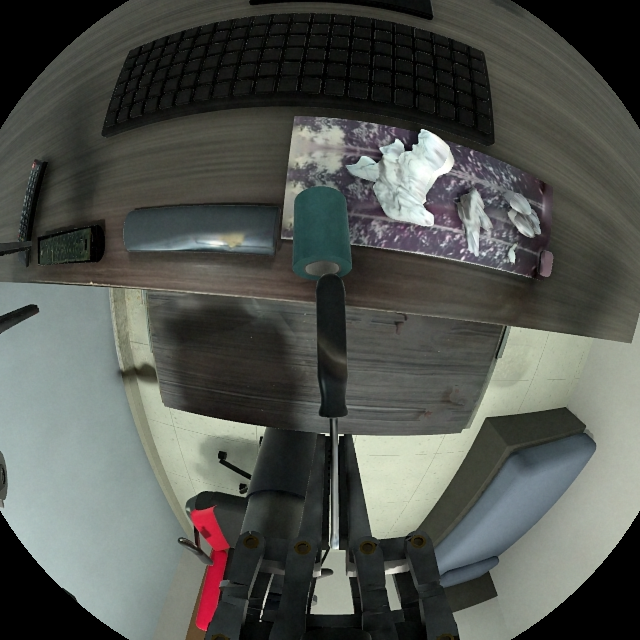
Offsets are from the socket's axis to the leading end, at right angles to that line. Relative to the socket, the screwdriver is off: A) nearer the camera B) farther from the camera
B

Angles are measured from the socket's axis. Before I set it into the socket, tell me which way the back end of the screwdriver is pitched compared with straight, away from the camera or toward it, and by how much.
Away from the camera by 2°

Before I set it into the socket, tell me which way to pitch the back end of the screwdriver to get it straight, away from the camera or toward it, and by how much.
Toward the camera by 2°

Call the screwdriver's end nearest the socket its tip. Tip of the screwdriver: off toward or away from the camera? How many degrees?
Toward, 2°

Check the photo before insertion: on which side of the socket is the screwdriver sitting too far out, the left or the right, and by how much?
The right, 4.6 mm

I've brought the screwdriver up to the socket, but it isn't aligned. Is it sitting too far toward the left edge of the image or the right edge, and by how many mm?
The right edge, 4.6 mm
